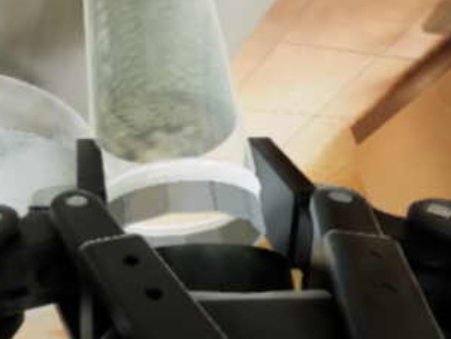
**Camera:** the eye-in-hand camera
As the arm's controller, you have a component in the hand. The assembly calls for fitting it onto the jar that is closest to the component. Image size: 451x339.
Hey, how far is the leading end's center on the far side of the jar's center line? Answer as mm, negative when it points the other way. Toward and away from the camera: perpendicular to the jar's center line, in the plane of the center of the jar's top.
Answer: -0.6
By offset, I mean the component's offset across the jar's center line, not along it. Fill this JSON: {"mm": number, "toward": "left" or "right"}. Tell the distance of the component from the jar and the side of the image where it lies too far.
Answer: {"mm": 0.8, "toward": "right"}
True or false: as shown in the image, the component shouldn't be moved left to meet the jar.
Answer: False
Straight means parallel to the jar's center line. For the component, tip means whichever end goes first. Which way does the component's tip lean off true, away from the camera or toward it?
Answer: Toward
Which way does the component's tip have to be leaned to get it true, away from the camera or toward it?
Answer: Away
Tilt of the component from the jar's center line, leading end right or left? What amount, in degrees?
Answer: right, 2°
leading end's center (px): (188, 271)
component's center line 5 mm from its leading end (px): (191, 291)
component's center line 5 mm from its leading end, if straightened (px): (191, 290)
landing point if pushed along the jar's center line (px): (184, 242)
